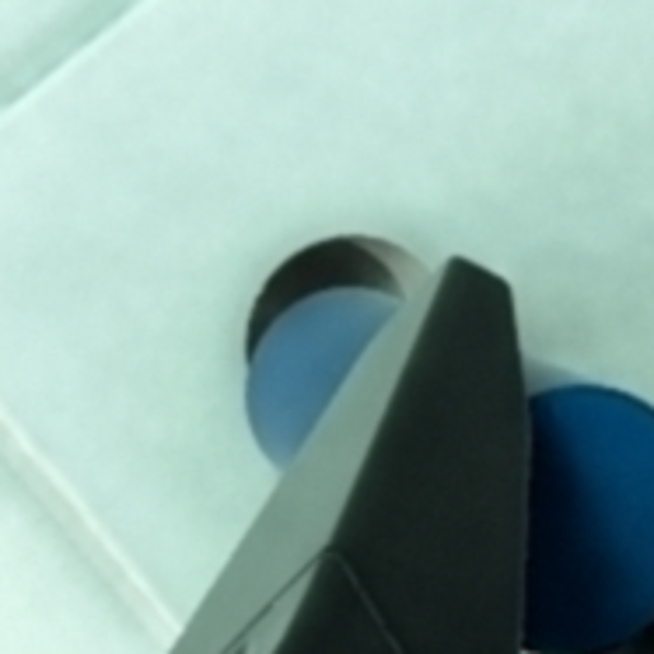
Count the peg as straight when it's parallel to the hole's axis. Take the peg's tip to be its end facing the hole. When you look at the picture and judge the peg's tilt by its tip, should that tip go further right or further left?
The tip should go further right.
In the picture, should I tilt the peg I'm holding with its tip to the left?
No
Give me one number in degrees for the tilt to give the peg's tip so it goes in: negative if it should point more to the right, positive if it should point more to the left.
-3°
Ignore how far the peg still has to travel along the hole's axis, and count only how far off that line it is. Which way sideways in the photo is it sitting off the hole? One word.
left
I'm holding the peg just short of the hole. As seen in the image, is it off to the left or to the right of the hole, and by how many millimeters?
To the left, 1.8 mm
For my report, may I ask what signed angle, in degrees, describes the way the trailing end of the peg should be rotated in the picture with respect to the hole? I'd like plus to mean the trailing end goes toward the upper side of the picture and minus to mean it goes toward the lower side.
+5°
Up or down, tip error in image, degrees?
Up 5°
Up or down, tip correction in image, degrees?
Down 5°
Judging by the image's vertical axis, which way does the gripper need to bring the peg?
Up
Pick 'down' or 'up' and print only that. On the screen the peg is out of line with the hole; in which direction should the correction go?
up
